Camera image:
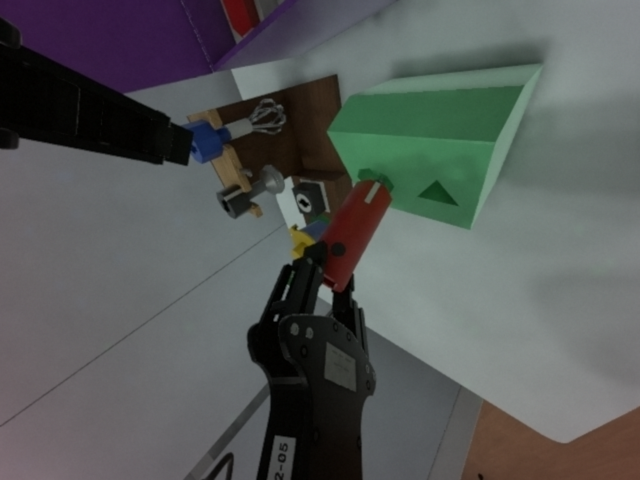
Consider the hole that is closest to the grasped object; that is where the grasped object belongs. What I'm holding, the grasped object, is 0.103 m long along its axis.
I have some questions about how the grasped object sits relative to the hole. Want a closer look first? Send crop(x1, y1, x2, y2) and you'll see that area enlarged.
crop(310, 150, 470, 310)
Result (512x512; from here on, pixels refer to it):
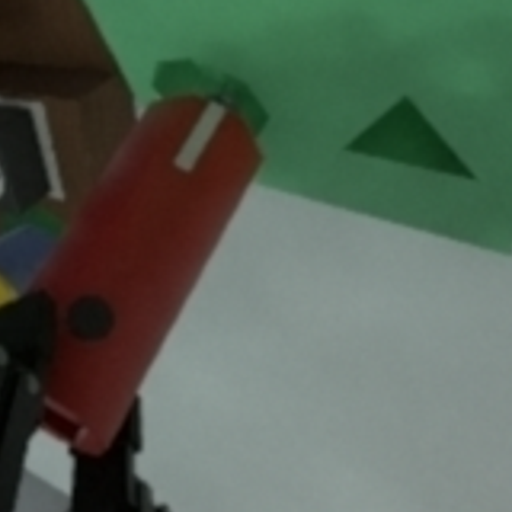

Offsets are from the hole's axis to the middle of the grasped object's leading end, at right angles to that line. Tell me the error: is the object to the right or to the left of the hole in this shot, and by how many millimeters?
To the right, 4 millimeters

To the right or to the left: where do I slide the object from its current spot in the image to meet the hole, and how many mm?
To the left, 4 mm

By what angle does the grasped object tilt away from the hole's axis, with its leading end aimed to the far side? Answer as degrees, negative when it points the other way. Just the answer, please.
+13.6

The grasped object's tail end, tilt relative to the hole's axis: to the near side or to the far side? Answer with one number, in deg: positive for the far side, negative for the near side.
-13.6

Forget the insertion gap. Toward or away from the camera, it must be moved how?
Away from the camera

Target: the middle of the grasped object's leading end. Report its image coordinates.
[222, 106]

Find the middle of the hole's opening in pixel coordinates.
[207, 100]

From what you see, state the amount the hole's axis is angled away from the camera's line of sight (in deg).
62.4°

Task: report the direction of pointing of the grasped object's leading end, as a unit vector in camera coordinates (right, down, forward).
[0.51, -0.78, 0.35]

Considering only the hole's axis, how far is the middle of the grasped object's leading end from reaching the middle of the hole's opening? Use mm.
2 mm

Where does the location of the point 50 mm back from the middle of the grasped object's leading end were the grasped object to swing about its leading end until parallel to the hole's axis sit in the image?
[136, 254]

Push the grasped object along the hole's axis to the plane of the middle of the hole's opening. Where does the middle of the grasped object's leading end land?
[226, 99]
